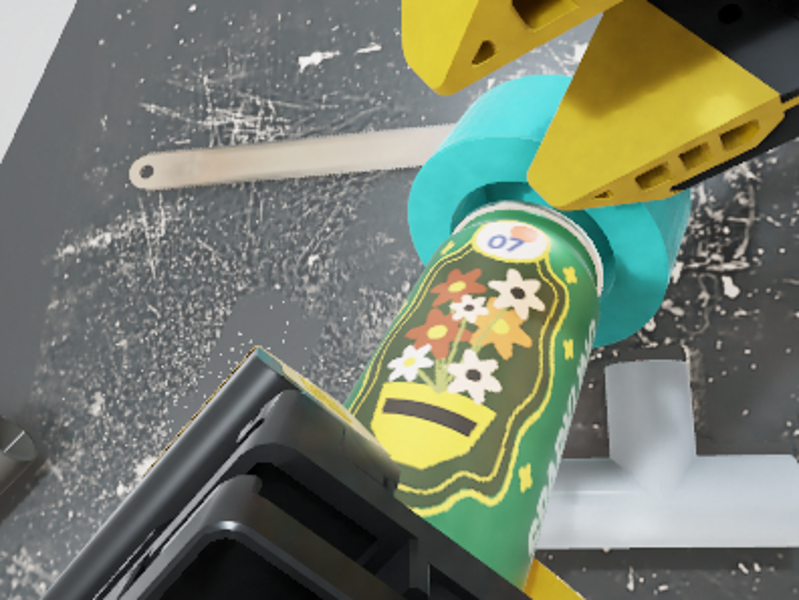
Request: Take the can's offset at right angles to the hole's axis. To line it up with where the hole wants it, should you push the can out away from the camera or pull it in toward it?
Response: Push out
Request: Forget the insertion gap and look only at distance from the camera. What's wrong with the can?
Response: Too close to the camera.
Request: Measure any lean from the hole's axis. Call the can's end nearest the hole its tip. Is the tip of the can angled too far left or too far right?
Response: Too far left
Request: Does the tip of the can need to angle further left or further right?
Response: Further right
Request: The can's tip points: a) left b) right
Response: a
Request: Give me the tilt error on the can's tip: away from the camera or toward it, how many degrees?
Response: Away from the camera, 6.0°
